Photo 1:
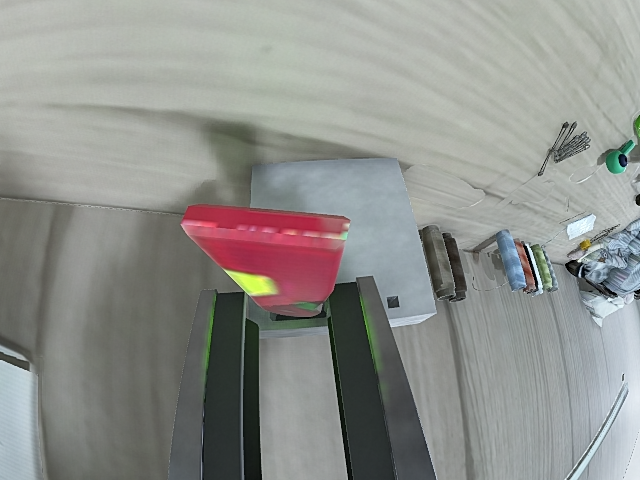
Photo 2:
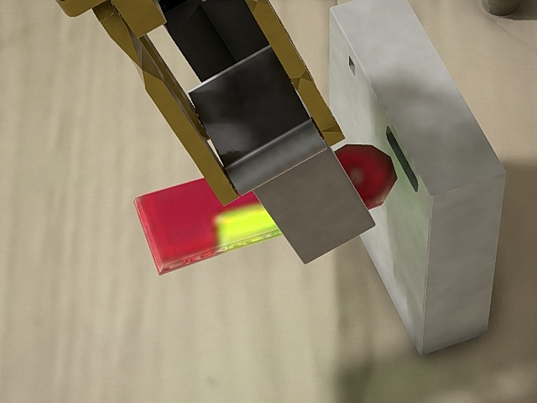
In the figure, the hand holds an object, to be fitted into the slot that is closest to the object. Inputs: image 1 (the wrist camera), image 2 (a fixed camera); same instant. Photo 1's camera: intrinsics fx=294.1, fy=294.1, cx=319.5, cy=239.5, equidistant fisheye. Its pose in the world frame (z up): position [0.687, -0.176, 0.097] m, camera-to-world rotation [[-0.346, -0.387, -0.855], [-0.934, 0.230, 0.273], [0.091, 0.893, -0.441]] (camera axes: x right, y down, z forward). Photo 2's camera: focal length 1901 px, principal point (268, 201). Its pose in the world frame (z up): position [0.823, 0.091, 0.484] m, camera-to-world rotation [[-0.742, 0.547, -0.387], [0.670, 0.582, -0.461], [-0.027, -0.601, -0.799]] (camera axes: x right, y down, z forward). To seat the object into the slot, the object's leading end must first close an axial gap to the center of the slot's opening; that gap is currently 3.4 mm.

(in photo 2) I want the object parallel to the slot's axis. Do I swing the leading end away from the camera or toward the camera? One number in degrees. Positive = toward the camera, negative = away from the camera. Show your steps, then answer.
Leading end at (393, 167)
50 mm back along its center line: (222, 216)
If it were straight, that would be at (222, 221)
The difference has a component of 1.5 px toward the camera
At about 0.62 px/mm, that's 1.5 / 0.62 = 2.4 mm
Its tail end leans asin(2.4 / 50) = 3° that way, so its leading end points away from the camera
Answer: 3

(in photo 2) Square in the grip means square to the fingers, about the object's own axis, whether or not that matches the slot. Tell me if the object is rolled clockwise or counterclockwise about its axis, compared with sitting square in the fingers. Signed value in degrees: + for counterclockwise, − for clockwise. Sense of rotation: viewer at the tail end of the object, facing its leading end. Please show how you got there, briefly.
Across its leading end, its midline runs from (387, 152) to (400, 181)
Square in the fingers, that would run from (386, 154) to (400, 180)
So it's rolled about 11° clockwise
Answer: -11

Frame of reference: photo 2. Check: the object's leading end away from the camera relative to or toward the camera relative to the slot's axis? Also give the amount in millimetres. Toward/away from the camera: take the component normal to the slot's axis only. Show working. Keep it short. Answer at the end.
Photo 2: leading end at (393, 167), slot at (401, 158)
Photo 1: leading end at (292, 310), slot at (299, 311)
Let g be the gap along the axis, d the offset away from photo 2's camera, and s the offset downward in photo 2
s ≈ 1.5 mm
In photo 2 it looks 2.8 mm out along the axis: 0.96 g + 0.26 d = 2.8
In photo 1 it looks -2.1 mm across the axis (right is positive): 0.69 d - 0.72 s = -2.1
Solving: g = 3.3 mm, d = -1.5 mm
Answer: 1.5 mm toward

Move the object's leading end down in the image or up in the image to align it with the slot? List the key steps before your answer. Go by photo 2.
Leading end at (393, 167), slot at (401, 158)
Gap along the axis ≈ 3.4 mm
Pushed straight in, it lands at (404, 163)
Its miss has a component of 5.6 px down in the image
Scale that way ≈ 3.64 px/mm
Offset = 5.6 / 3.64 = 1.5 mm
Answer: up

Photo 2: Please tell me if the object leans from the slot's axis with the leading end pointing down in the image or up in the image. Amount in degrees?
2 degrees down

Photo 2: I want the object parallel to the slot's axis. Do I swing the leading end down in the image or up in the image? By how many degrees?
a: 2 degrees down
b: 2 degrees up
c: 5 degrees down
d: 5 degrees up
b

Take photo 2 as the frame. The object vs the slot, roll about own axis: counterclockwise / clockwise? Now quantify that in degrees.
10 degrees clockwise

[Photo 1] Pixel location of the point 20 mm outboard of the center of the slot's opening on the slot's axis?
(295, 297)

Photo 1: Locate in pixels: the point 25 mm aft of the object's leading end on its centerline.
(286, 295)

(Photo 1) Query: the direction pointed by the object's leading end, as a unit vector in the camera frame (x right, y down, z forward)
[-0.02, 0.39, 0.92]

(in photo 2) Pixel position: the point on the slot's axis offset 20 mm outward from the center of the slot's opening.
(334, 180)

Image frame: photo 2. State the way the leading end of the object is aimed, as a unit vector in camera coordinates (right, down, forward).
[0.93, -0.26, 0.24]

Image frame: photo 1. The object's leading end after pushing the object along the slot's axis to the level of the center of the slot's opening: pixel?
(293, 312)
